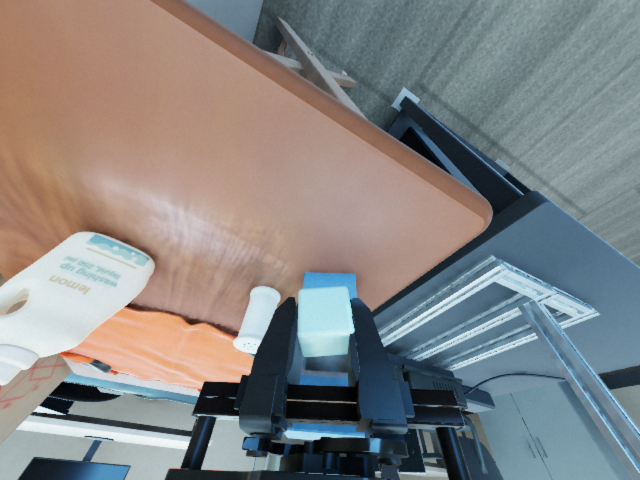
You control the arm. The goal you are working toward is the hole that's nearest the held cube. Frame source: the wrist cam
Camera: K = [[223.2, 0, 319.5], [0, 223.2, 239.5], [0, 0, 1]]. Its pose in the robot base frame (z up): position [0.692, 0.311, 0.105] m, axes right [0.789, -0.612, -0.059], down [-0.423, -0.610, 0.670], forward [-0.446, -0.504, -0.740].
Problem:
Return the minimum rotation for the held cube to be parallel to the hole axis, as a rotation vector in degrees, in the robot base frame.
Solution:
[-1, 1, -1]
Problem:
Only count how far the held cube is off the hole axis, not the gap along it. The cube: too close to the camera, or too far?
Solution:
Too close
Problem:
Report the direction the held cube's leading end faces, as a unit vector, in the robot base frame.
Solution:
[-0.58, -0.81, -0.02]
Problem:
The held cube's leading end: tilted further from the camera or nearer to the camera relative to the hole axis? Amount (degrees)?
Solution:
Further, 1°
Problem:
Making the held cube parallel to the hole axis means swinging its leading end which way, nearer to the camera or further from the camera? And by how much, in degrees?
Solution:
Nearer, 1°
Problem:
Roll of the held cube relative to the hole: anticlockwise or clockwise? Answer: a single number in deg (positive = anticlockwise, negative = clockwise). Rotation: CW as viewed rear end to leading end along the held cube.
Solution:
+7
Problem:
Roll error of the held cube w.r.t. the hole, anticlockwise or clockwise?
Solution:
Anticlockwise
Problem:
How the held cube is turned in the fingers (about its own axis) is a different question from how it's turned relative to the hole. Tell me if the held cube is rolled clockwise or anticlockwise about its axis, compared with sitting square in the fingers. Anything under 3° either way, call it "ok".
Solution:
Anticlockwise
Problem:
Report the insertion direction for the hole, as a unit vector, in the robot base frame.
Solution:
[-0.59, -0.81, 0.00]
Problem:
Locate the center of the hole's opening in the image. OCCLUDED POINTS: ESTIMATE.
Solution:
(327, 346)
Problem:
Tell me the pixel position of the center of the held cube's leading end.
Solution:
(325, 332)
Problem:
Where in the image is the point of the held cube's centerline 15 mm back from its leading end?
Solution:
(325, 318)
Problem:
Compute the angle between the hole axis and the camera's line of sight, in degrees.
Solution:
22°
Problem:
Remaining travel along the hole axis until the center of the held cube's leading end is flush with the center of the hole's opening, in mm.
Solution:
29.7 mm
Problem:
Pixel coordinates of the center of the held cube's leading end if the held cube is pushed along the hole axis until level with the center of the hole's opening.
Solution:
(326, 354)
